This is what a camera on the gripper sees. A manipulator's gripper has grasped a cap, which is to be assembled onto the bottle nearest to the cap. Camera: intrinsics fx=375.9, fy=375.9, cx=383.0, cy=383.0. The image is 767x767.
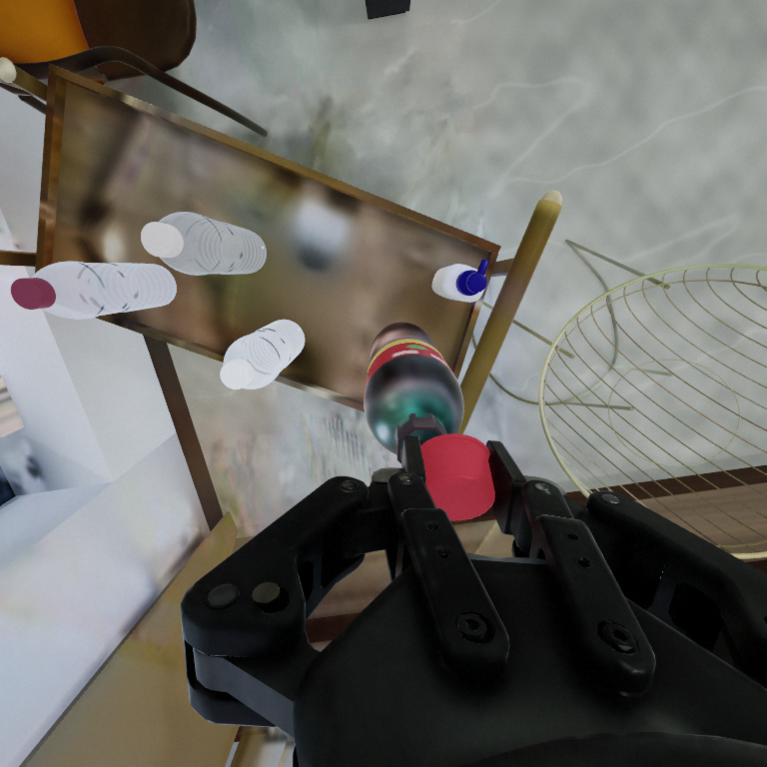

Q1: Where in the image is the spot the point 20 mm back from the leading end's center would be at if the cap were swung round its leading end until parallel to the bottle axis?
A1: [461, 484]
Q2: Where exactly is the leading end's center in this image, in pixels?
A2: [451, 459]
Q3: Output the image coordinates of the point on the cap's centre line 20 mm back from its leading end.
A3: [456, 499]
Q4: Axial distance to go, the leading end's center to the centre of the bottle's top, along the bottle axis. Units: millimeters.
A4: 11.9 mm
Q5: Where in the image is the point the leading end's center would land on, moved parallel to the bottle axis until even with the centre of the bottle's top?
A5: [447, 447]
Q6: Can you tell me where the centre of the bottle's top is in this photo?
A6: [423, 451]
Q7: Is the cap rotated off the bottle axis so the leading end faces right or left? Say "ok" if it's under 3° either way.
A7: Right
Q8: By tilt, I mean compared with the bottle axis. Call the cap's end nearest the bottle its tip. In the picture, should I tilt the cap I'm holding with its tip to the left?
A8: Yes
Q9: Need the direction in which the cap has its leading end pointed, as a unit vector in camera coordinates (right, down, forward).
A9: [0.05, -0.63, 0.78]
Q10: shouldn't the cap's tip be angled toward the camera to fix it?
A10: no
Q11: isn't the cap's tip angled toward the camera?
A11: yes
